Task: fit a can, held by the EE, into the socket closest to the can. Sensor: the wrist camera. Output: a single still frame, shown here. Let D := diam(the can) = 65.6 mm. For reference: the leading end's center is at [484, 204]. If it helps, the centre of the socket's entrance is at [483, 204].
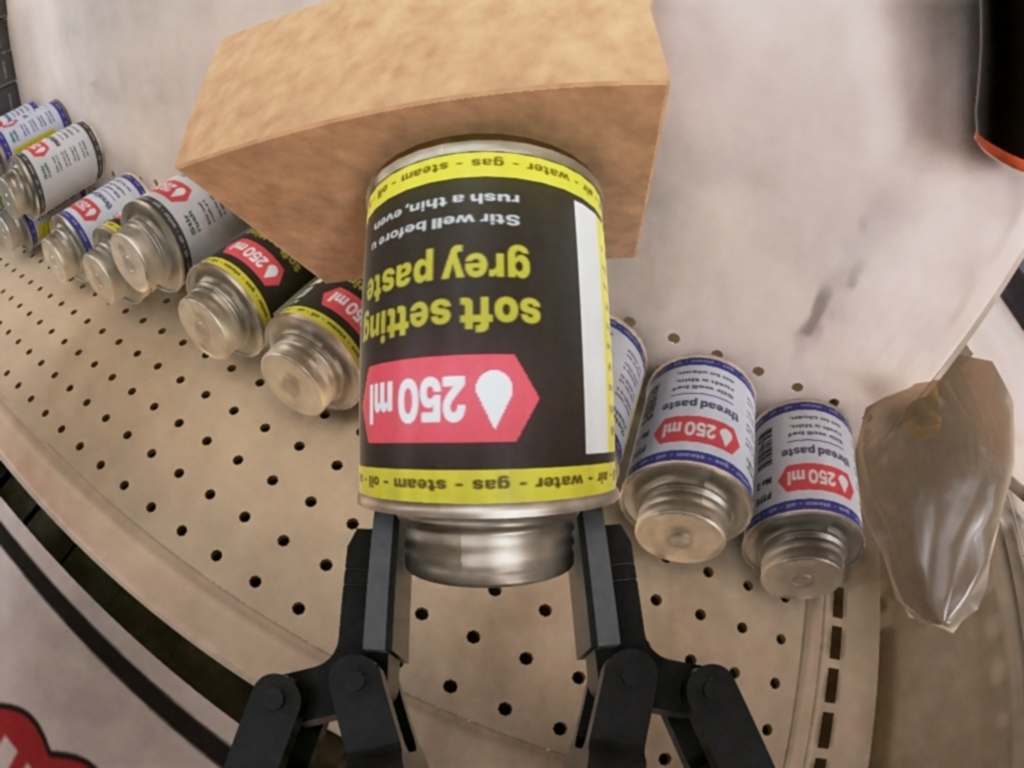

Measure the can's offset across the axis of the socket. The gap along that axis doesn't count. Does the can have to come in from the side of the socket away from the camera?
No
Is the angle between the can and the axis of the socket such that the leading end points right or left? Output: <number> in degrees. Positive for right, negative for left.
0
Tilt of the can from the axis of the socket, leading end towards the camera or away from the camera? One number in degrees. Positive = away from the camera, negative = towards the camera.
-3
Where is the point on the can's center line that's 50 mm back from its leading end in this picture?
[486, 382]
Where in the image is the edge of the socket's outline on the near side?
[483, 133]
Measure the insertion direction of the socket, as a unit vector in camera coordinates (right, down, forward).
[-0.02, -0.98, 0.18]
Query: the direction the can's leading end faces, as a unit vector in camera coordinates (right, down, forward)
[-0.02, -0.99, 0.12]
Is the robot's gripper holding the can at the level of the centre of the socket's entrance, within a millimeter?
no
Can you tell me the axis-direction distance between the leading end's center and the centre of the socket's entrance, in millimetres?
5 mm
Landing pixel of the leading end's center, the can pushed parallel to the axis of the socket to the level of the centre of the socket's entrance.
[484, 188]
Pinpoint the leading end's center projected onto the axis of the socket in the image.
[483, 219]
